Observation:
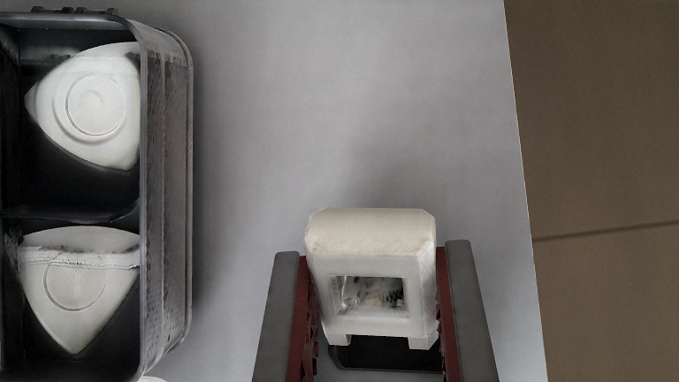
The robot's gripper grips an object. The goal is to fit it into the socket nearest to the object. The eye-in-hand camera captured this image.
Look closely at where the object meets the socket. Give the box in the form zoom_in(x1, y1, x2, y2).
zoom_in(270, 152, 500, 382)
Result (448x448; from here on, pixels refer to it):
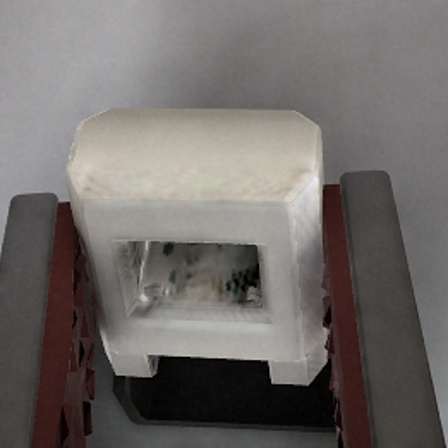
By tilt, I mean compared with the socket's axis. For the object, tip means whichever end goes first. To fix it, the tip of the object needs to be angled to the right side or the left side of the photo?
It needs to be angled to the left side.
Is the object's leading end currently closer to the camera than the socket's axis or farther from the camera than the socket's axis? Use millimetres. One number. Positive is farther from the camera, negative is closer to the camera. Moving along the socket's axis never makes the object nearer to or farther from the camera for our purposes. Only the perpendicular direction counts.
-0.5
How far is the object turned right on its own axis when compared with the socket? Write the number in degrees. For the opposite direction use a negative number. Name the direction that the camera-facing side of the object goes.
-6
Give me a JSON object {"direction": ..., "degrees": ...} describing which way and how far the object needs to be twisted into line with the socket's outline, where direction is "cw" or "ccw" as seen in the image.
{"direction": "ccw", "degrees": 6}
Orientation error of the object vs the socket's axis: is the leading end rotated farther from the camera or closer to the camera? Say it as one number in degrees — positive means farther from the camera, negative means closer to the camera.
5
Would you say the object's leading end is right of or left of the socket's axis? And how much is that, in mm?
2.8 mm left
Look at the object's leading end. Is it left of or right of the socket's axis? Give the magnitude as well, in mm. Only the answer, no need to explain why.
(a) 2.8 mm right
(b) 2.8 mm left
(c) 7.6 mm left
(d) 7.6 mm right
b
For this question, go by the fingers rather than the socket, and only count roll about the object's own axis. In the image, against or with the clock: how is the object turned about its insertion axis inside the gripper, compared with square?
with the clock
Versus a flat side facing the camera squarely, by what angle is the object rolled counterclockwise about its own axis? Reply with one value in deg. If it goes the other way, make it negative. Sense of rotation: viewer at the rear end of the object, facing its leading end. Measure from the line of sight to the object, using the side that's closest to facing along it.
-13
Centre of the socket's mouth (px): (240, 372)
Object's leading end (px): (218, 350)
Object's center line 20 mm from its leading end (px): (202, 236)
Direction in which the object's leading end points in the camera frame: [0.13, 0.77, 0.63]
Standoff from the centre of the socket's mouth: 4.3 mm
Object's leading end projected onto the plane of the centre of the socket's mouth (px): (217, 374)
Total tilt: 8°
